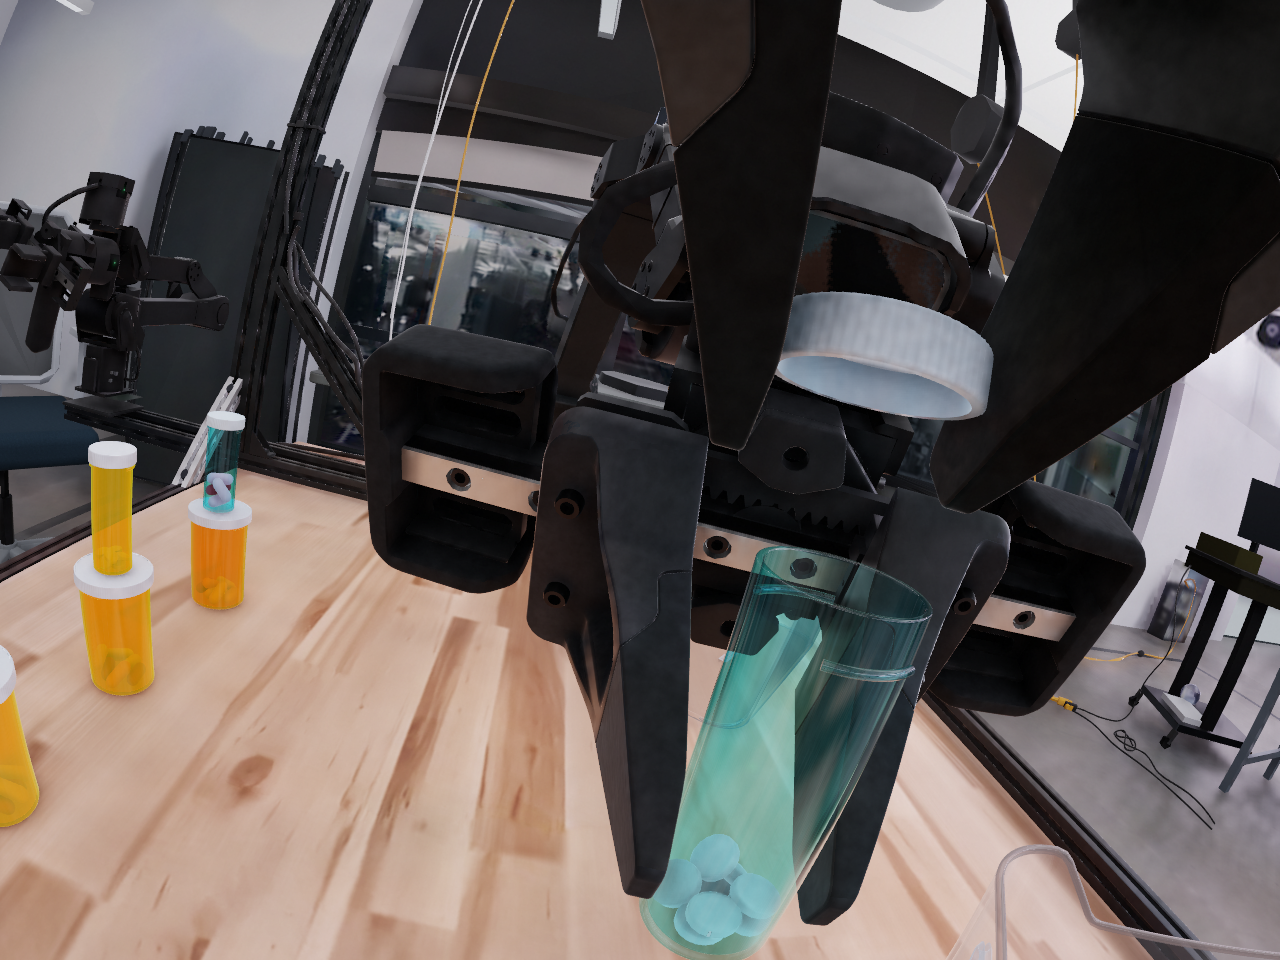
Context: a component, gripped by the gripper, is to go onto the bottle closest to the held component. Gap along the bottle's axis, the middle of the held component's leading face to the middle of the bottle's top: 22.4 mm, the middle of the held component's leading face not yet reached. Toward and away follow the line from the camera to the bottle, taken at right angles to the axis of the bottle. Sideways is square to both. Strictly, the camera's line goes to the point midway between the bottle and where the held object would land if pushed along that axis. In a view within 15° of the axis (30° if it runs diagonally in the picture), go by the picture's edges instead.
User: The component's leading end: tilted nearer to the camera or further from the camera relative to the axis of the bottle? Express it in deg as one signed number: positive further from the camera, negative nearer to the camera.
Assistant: -10

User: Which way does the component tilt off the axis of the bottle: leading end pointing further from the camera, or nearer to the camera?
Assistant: Nearer

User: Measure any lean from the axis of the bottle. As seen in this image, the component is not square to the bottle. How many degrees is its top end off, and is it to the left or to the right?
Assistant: 4 degrees, to the left

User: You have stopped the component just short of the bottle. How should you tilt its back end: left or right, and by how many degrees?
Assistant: Right, 4°
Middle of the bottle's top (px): x=846, y=579
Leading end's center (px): x=873, y=389
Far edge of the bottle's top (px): x=851, y=559
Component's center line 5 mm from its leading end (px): x=881, y=348
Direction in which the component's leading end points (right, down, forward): [-0.24, 0.97, 0.01]
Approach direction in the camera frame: [-0.25, 0.95, 0.19]
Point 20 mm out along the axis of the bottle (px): x=897, y=418
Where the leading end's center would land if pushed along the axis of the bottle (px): x=818, y=572
